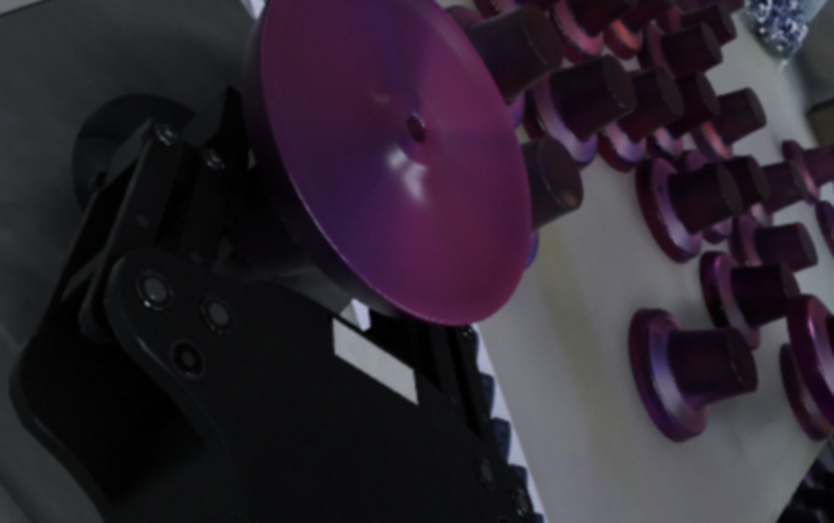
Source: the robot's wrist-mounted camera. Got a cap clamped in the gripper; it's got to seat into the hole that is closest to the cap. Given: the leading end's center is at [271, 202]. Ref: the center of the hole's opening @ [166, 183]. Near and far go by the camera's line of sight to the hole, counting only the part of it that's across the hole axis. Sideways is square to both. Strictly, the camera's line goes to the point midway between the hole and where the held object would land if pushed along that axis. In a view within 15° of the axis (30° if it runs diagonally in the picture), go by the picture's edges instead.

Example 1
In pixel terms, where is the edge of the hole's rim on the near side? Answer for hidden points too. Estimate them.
[88, 223]

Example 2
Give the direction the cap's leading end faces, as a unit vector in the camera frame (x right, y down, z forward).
[-0.70, 0.33, 0.64]

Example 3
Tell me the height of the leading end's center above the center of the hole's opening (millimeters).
16.0

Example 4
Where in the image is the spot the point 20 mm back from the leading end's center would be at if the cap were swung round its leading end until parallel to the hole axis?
[327, 173]

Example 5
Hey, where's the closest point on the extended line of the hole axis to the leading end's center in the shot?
[203, 159]

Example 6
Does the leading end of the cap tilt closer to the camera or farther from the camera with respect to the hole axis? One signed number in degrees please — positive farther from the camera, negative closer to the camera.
-1

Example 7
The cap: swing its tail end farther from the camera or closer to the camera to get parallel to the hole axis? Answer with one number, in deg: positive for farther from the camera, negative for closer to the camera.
-1

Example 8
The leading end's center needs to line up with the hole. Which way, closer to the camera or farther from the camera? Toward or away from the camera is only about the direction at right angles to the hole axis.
Closer
